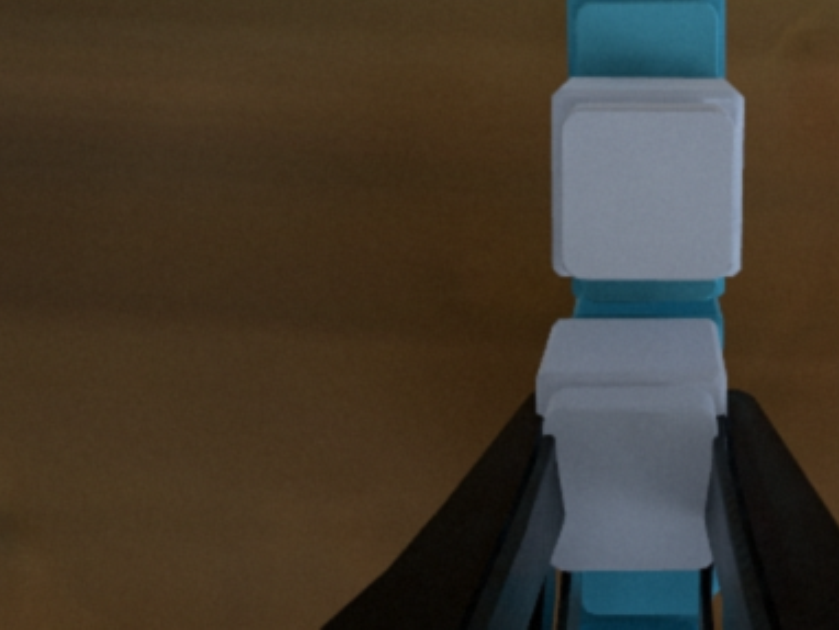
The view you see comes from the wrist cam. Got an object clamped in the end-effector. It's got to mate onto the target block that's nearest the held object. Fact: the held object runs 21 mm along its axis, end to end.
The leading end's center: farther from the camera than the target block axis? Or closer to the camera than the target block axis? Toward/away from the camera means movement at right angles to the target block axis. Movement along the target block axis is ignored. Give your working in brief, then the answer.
Leading end at (635, 395), target block at (646, 481)
Gap along the axis ≈ 1.8 mm
Pushed straight on, it lands at (635, 389)
Its miss has a component of 92.1 px closer to the camera
Scale that way ≈ 7.47 px/mm
Offset = 92.1 / 7.47 = 12.3 mm
=> closer
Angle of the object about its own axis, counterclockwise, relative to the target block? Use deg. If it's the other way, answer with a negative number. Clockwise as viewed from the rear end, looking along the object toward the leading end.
1
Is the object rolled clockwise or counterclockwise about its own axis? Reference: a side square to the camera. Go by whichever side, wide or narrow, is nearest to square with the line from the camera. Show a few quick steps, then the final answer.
Across its leading end, its midline runs from (554, 395) to (716, 395)
Square to the camera, that would run from (554, 391) to (715, 399)
So it's rolled about 3° counterclockwise
=> counterclockwise
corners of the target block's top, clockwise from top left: (577, 340), (717, 340), (713, 616), (578, 617)
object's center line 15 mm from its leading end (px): (632, 460)
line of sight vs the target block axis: 31°
